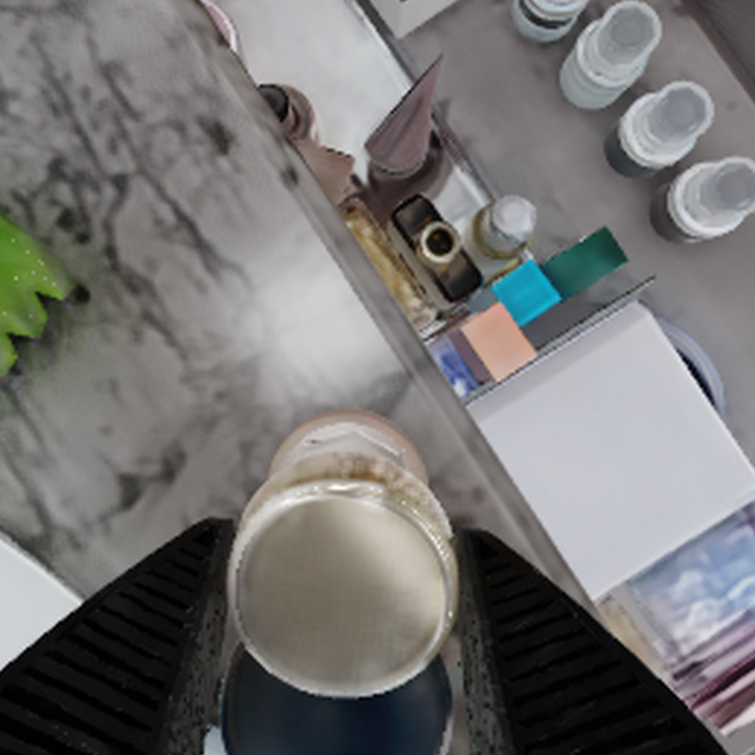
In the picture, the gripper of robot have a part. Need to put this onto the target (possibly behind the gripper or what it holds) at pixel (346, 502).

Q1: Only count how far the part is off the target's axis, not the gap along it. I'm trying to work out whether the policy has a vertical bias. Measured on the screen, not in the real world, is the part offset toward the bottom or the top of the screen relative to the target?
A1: Bottom

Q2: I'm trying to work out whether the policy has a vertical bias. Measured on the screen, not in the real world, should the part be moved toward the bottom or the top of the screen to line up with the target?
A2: Top

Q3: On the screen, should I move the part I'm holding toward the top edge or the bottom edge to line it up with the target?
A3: top

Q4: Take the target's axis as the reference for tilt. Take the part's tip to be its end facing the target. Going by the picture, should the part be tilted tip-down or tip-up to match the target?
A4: tip-down
